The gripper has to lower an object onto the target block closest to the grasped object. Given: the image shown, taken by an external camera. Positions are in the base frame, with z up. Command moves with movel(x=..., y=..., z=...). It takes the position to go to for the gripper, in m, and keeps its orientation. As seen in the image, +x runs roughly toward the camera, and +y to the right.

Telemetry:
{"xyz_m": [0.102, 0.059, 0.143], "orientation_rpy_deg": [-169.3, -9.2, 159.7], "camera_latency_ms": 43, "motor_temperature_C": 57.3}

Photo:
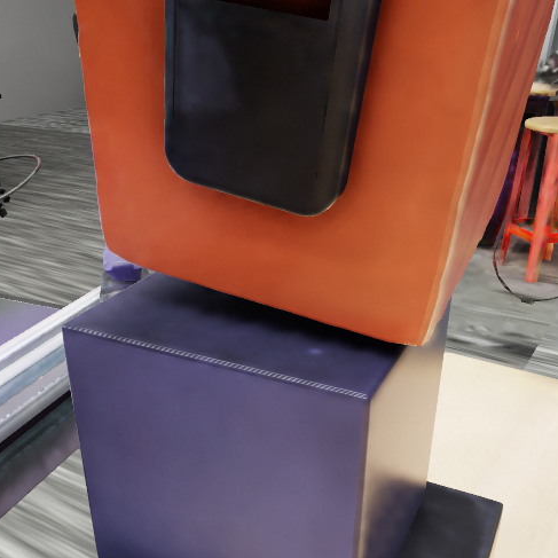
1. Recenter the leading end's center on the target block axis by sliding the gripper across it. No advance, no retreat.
movel(x=0.109, y=0.053, z=0.143)
